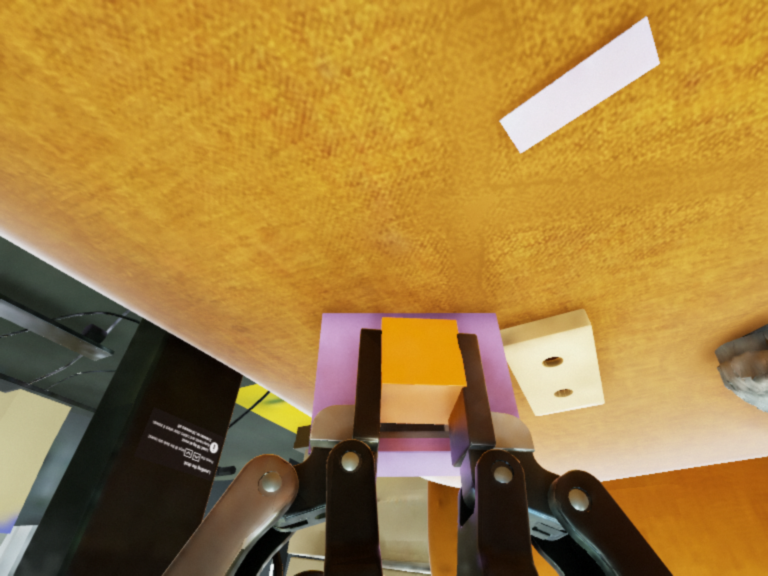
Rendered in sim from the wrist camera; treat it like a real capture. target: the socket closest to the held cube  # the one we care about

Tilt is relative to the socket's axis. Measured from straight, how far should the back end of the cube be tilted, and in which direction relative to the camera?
6°, toward the camera

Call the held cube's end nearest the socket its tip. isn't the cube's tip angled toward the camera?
yes

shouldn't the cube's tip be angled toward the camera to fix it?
no

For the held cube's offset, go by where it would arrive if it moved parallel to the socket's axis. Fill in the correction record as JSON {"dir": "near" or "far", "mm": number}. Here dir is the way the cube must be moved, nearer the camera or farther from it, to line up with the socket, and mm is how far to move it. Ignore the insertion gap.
{"dir": "far", "mm": 4}

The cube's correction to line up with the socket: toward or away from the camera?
Away

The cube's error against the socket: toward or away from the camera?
Toward
